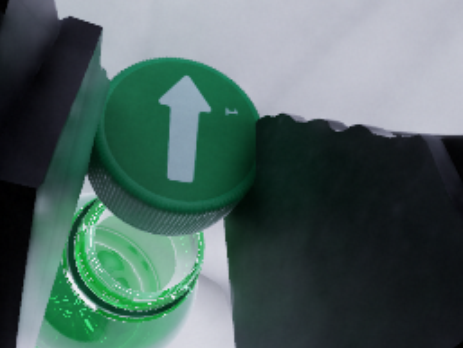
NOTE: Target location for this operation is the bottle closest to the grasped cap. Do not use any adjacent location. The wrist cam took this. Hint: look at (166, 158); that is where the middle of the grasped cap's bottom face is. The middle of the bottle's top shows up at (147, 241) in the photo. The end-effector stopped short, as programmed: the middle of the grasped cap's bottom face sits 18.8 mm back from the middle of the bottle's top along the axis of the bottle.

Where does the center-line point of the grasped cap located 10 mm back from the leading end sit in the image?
(179, 134)
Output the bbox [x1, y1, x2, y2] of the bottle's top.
[86, 185, 205, 299]
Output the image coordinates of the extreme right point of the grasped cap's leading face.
(244, 163)
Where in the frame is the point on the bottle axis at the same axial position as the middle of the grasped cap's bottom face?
(171, 219)
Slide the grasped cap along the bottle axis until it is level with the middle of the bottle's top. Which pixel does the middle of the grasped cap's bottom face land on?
(144, 189)
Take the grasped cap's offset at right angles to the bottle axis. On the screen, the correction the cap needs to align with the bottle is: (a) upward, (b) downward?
(b) downward
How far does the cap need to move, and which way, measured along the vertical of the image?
11.5 mm toward the bottom
